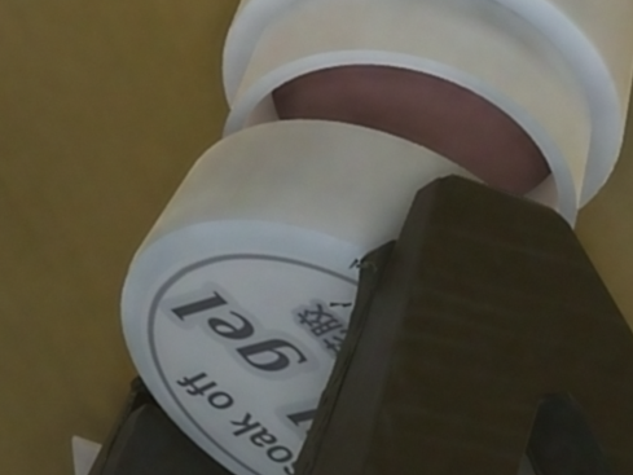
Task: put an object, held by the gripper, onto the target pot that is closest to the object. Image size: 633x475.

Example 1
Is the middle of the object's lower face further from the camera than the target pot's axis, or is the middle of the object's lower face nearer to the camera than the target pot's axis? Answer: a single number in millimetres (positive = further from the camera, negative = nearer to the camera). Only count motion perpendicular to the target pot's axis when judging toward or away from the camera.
2
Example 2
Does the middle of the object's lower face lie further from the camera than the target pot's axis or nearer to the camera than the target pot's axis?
further
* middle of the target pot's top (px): (395, 186)
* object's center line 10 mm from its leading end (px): (325, 379)
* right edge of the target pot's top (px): (573, 237)
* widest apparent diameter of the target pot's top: 363 px
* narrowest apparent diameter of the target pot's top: 246 px
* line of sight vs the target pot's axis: 47°
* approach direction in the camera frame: [0.25, -0.65, 0.72]
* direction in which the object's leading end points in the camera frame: [0.40, -0.60, 0.69]
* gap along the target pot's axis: 8 mm
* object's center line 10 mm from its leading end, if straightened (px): (346, 386)
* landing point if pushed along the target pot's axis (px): (396, 207)
